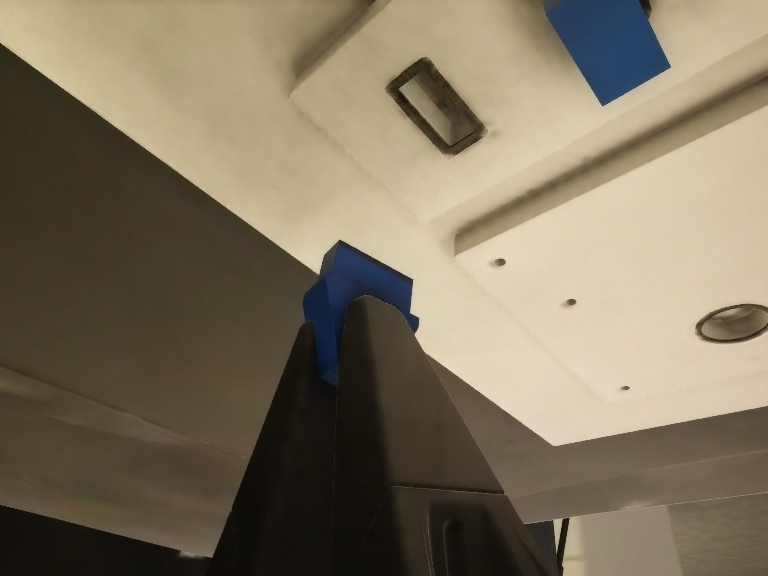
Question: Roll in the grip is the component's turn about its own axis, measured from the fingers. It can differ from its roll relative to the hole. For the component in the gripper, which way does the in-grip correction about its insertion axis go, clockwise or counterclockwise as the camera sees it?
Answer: clockwise
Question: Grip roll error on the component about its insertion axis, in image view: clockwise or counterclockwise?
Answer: counterclockwise
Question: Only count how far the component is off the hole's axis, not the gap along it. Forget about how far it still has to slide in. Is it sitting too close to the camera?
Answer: No
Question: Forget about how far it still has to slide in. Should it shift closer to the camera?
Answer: Yes
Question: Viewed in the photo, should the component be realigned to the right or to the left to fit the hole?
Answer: Right
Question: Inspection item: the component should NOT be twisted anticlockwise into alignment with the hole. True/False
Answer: True
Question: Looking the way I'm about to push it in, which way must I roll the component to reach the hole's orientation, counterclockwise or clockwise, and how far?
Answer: Clockwise, 12°.
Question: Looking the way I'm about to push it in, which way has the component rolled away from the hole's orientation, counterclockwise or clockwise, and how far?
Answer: Counterclockwise, 12°.
